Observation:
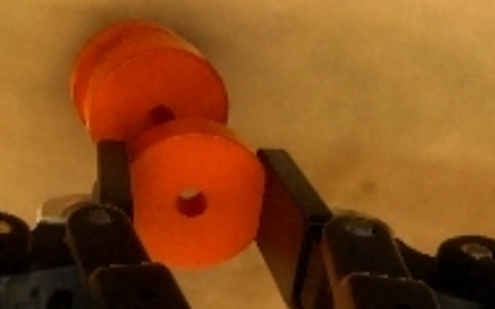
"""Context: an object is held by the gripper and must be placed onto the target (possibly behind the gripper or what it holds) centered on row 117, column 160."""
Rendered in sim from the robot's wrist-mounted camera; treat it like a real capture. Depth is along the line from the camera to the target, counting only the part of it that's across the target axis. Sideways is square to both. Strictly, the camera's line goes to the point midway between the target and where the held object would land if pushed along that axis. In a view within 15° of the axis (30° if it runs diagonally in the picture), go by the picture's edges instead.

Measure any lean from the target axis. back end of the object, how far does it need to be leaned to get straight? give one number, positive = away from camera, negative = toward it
+6.0°

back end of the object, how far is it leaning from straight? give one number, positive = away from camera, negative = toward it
-6.0°

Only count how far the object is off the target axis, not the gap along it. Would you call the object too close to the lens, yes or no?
No

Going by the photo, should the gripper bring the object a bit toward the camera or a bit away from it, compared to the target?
A bit toward the camera, 15 mm.

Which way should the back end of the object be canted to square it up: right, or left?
It should be canted right.
